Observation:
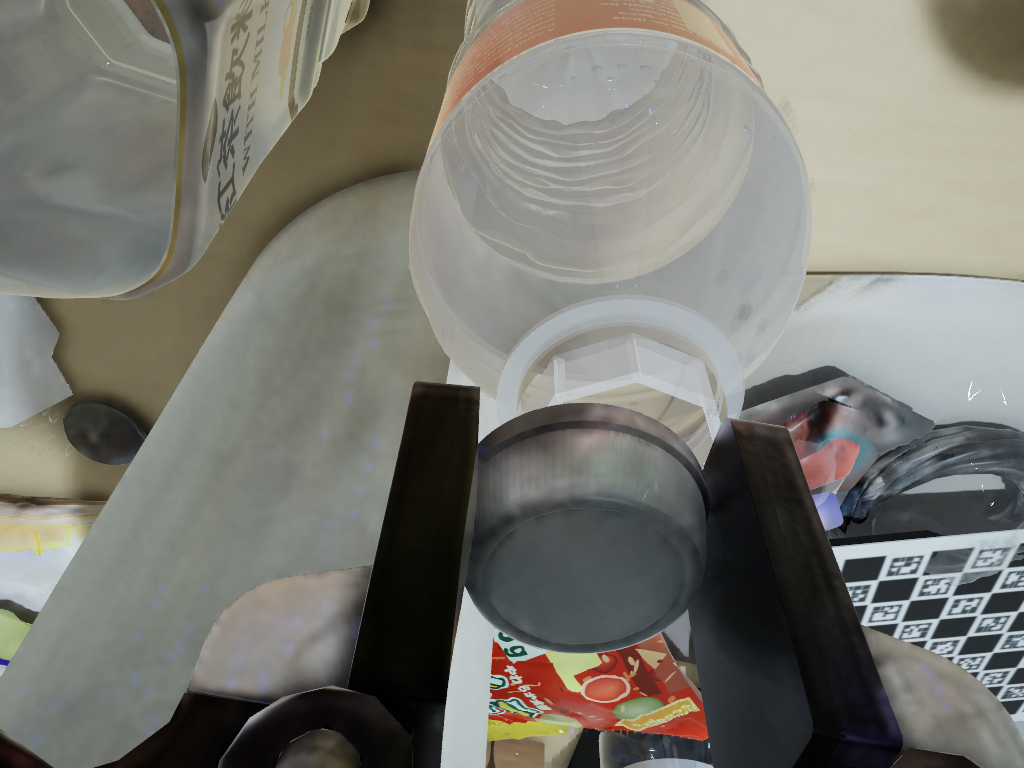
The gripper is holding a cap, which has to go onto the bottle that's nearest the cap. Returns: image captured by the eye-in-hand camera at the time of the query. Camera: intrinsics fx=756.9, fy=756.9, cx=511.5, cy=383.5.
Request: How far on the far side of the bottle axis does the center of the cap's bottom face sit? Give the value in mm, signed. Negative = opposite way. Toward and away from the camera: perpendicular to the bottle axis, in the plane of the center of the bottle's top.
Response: 4.0
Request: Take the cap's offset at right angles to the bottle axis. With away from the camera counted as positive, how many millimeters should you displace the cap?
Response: -4.0 mm
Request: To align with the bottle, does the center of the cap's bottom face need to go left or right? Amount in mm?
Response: 5.8 mm right
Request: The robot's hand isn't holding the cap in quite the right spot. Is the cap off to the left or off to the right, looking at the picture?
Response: It's off to the left.
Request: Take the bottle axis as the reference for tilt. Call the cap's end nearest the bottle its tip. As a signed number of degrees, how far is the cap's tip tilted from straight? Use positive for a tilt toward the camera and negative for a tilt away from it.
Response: -4.2°
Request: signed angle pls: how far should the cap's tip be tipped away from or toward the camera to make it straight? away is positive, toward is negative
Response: -4.2°
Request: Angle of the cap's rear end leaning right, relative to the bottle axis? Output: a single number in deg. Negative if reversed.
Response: 0.7
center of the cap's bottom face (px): (579, 505)
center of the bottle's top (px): (624, 454)
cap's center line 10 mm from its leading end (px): (583, 571)
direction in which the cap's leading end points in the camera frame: [0.03, -0.58, 0.82]
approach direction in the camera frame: [0.03, -0.63, 0.77]
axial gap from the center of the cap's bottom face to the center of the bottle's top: 3.7 mm
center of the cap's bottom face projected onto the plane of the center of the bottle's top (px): (577, 481)
